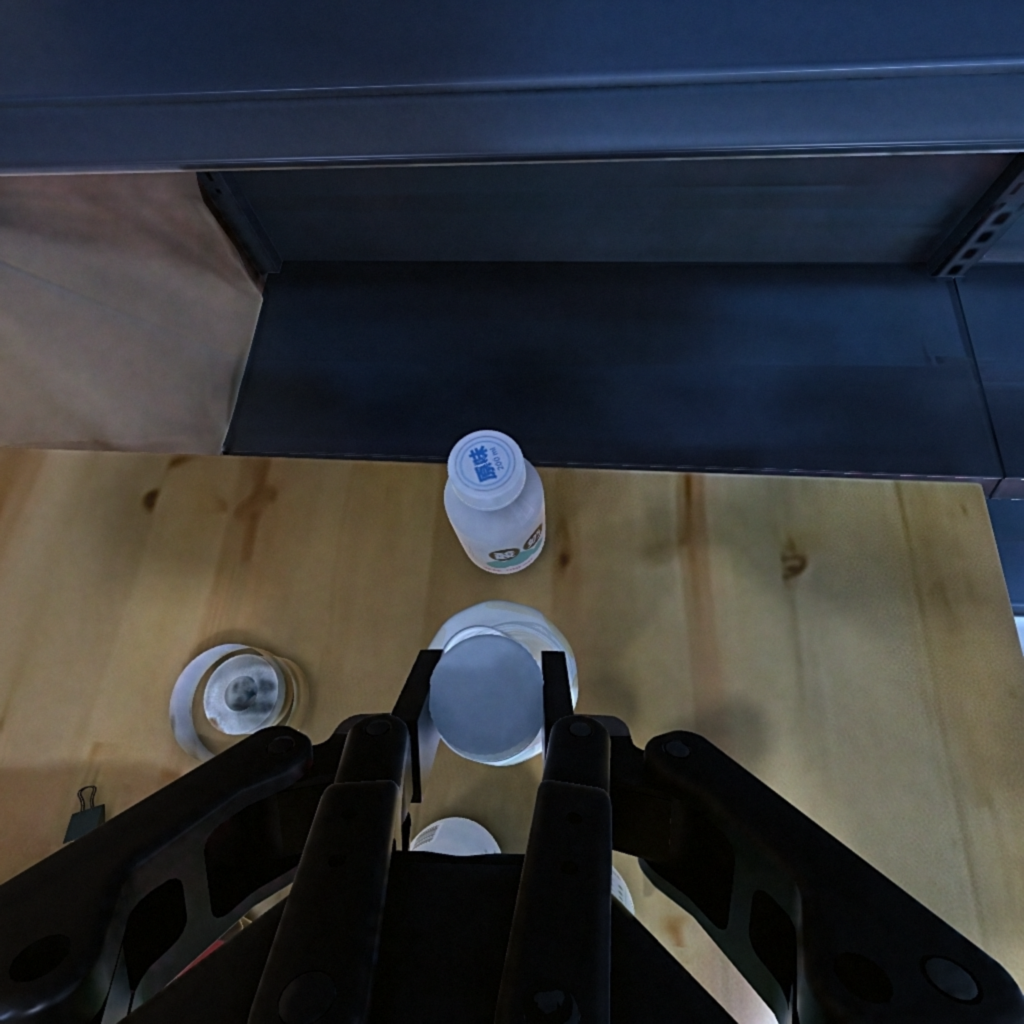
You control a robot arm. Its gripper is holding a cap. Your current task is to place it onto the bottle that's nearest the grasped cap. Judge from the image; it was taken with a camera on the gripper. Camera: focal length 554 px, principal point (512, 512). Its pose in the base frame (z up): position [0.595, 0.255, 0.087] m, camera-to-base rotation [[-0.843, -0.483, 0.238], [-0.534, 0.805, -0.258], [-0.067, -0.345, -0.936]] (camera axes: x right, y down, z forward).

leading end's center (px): (491, 702)
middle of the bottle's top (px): (478, 665)
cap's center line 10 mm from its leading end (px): (487, 694)
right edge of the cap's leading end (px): (546, 702)
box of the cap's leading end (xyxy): [436, 647, 546, 762]
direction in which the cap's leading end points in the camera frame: [0.06, 0.49, 0.87]
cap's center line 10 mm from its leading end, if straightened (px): (487, 701)
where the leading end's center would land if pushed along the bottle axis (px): (497, 703)

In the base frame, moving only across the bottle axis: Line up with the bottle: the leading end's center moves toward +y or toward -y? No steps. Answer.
-y

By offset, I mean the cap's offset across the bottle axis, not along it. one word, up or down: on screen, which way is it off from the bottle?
down

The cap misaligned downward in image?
Yes

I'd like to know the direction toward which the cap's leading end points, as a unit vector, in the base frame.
[-0.08, 0.14, -0.99]

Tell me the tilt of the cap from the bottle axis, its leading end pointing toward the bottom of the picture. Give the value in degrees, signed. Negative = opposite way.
9

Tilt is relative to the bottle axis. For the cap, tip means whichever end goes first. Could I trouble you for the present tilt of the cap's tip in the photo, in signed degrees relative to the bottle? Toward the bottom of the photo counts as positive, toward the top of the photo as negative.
+9°

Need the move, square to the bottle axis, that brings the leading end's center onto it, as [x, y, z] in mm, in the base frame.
[11.0, -6.3, 0.0]
